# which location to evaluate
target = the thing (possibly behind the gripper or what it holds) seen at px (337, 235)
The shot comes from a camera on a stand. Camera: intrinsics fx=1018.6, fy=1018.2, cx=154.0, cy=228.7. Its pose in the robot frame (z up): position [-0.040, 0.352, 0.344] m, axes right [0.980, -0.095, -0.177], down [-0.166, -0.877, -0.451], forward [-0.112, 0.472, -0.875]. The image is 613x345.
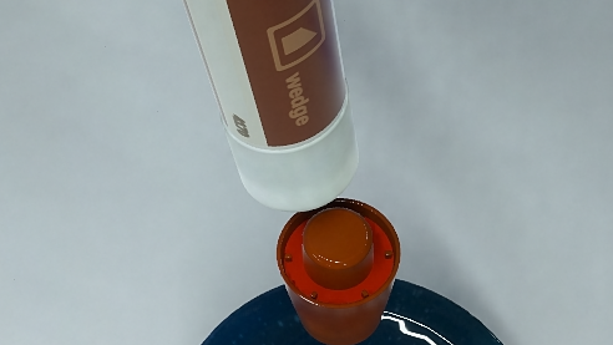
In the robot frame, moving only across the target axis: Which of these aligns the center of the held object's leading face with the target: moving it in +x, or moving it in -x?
+x

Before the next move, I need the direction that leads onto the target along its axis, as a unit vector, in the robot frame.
[0.00, 0.00, -1.00]

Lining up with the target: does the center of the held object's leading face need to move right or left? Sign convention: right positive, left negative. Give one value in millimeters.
4.9

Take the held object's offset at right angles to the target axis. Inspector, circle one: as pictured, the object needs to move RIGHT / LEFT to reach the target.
Right

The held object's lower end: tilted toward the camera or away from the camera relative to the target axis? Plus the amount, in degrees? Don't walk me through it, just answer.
toward, 3°

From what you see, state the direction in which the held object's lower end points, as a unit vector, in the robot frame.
[0.07, -0.06, -1.00]

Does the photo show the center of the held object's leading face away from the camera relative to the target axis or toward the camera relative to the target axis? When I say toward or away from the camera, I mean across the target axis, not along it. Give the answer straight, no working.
away

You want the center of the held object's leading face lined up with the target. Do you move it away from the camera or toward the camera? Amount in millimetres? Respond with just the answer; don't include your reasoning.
toward, 11.2 mm

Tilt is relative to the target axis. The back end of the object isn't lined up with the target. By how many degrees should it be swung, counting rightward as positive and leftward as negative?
+4°
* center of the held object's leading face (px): (298, 161)
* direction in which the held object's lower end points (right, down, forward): [0.25, 0.49, 0.84]
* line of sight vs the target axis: 27°
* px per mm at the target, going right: 6.8
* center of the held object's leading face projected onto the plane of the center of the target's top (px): (299, 172)
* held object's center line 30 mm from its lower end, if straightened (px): (285, 41)
